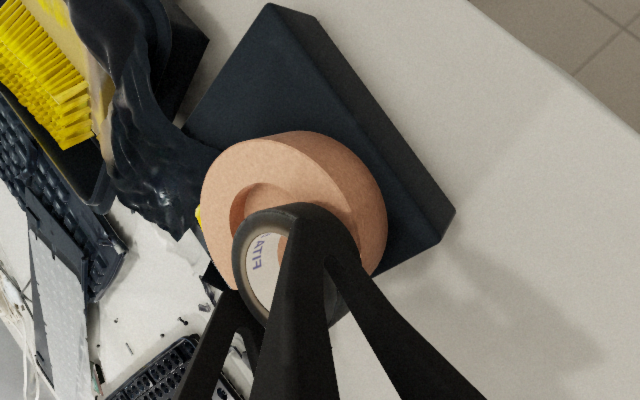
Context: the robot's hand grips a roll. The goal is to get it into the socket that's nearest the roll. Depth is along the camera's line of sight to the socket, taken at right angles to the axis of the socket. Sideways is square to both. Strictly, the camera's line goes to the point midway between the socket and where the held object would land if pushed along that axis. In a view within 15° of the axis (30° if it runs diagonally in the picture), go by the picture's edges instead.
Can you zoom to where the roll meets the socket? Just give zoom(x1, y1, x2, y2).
zoom(180, 60, 520, 400)
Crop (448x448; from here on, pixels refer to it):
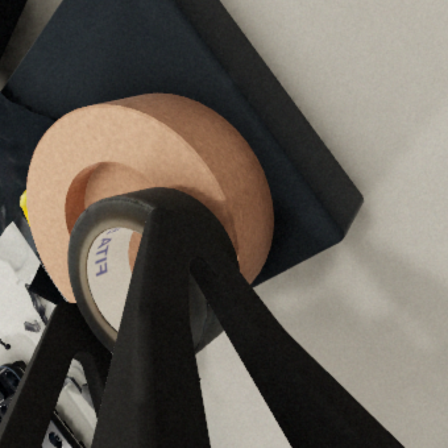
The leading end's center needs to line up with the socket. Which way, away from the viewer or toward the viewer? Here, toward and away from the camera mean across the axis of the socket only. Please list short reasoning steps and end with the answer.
Leading end at (166, 270), socket at (118, 235)
Gap along the axis ≈ 10.6 mm
Pushed straight in, it lands at (183, 256)
Its miss has a component of 41.9 px toward the viewer
Scale that way ≈ 2.24 px/mm
Offset = 41.9 / 2.24 = 18.7 mm
Answer: Away
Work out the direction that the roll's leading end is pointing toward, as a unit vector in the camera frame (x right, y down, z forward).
[0.57, -0.17, 0.81]
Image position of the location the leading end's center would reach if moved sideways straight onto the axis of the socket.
(98, 247)
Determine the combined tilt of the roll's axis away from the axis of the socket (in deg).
8°
